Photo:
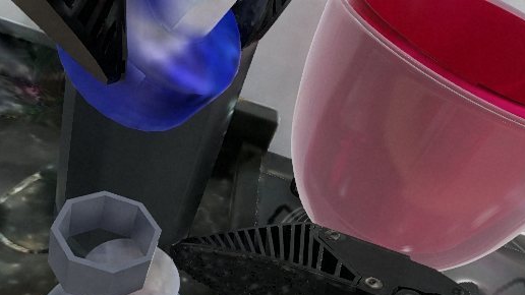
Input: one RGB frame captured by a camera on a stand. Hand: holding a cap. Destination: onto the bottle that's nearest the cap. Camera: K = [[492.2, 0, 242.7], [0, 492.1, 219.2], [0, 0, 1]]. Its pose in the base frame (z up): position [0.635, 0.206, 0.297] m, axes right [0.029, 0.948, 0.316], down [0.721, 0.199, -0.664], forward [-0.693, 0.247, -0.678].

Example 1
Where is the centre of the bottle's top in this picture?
(108,229)
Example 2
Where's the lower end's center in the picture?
(134,59)
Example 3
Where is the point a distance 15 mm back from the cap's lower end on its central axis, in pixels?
(174,14)
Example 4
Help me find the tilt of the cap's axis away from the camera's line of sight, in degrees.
42°
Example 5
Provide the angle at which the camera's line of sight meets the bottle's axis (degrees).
41°
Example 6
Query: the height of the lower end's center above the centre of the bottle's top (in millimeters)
38.0 mm
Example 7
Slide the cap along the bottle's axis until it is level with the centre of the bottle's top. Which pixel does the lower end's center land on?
(108,197)
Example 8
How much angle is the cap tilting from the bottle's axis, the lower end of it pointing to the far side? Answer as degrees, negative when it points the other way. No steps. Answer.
23
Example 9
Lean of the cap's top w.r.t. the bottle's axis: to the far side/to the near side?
near side
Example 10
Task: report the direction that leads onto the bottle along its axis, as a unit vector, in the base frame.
[0.00, 0.00, -1.00]
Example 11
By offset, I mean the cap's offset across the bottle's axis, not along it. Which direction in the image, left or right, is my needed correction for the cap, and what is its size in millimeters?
Right, 1.5 mm
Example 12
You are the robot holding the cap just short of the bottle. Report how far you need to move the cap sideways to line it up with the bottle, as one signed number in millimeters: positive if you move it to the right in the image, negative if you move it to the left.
+1.5 mm
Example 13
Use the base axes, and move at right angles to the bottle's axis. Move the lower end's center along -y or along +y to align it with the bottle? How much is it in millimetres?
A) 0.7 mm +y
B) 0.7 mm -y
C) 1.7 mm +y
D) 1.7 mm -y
C
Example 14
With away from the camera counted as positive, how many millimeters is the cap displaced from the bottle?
9.9 mm
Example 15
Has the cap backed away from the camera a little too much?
Yes
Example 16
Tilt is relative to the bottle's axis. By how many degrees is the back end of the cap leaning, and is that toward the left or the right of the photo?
20°, toward the right.
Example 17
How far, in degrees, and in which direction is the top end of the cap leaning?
20° to the right
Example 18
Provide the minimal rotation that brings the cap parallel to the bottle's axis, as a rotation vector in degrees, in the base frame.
[21, -21, 0]
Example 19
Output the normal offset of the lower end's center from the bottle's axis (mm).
10.1 mm
